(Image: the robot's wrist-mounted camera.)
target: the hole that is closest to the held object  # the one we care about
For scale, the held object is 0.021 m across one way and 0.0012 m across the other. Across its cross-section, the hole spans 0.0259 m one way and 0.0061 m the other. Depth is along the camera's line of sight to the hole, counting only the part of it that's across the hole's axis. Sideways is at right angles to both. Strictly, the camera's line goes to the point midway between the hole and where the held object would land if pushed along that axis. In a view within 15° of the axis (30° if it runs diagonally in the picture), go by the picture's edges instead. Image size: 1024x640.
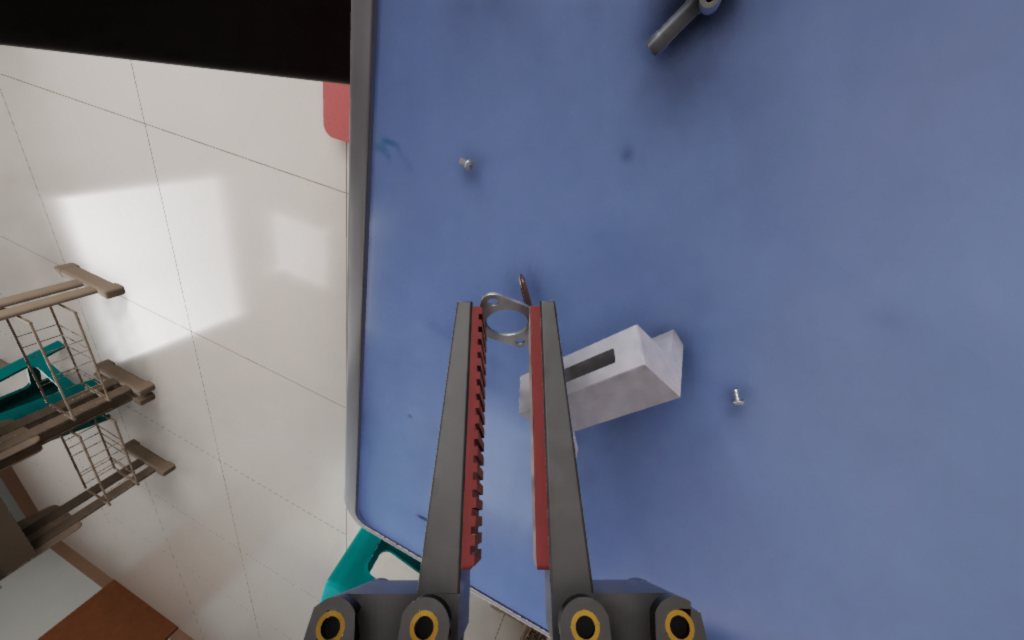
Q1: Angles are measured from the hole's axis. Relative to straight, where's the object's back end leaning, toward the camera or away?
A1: It's leaning toward the camera.
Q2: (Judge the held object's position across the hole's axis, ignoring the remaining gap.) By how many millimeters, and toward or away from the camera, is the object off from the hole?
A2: 11.5 mm away from the camera.
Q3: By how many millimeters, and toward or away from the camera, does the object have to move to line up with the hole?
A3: 11.5 mm toward the camera.
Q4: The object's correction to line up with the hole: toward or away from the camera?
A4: Toward
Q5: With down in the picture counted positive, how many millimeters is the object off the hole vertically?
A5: 6.7 mm
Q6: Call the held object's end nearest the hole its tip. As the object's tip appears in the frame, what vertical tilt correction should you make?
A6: Tip tilted up
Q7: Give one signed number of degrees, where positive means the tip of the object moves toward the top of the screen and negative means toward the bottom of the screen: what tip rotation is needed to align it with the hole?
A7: 13
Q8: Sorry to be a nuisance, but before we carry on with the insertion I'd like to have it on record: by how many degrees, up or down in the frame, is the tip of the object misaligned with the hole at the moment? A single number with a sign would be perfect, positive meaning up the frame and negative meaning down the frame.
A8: -13°
